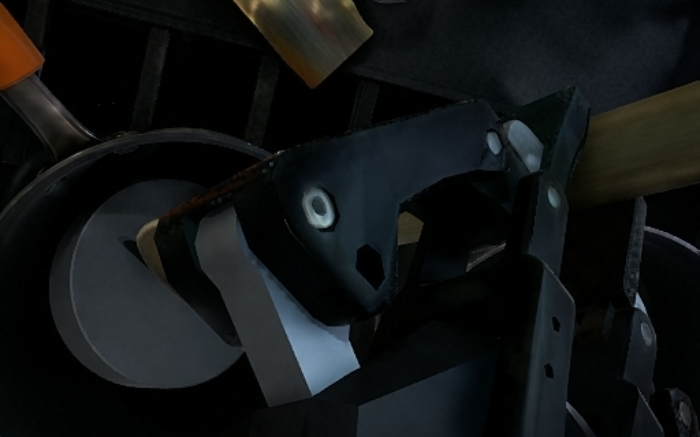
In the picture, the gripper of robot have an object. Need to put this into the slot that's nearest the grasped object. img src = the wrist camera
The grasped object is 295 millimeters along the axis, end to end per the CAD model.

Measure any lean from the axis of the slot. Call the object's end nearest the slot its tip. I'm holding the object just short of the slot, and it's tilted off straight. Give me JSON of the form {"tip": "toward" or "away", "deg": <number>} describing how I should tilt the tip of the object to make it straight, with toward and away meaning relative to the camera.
{"tip": "away", "deg": 5}
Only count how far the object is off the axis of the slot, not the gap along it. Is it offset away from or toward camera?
Toward
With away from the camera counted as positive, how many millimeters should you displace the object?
5 mm
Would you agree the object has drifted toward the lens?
Yes
